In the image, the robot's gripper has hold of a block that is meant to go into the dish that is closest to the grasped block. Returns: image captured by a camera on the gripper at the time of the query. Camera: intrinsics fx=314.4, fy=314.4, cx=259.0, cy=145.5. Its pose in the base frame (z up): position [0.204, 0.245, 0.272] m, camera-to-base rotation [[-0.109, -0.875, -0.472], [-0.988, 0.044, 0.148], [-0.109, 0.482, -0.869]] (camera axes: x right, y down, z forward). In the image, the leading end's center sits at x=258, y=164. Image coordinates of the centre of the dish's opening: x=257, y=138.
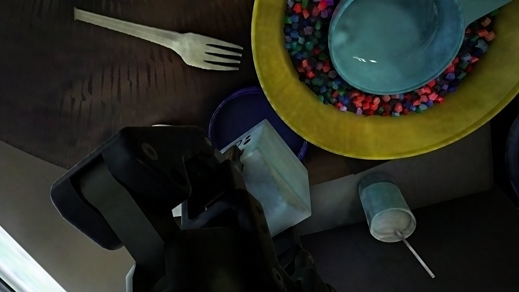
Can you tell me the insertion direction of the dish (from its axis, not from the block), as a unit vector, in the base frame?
[0.00, 0.00, -1.00]

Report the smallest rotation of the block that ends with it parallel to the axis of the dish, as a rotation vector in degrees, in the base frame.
[-1, -8, 0]

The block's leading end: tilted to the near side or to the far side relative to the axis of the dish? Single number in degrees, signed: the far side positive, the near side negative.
8

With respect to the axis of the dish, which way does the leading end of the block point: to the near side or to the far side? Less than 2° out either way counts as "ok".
Far side

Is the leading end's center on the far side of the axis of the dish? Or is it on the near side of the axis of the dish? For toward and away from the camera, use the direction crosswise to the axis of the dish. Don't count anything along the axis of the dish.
Near side

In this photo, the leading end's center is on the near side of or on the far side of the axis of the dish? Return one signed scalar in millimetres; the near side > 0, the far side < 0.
17.4

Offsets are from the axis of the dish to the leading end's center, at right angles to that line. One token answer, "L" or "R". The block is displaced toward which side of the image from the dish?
R

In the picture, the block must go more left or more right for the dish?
More left

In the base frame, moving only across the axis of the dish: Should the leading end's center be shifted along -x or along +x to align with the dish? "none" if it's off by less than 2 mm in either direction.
-x

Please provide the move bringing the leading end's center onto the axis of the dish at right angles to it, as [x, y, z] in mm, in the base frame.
[-15.0, 10.1, 0.0]
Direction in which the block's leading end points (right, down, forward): [0.10, -0.35, 0.93]
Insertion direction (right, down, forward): [0.11, -0.48, 0.87]
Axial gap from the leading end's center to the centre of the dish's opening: 68.7 mm
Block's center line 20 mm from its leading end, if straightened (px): x=255, y=180
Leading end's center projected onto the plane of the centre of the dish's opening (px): x=267, y=123
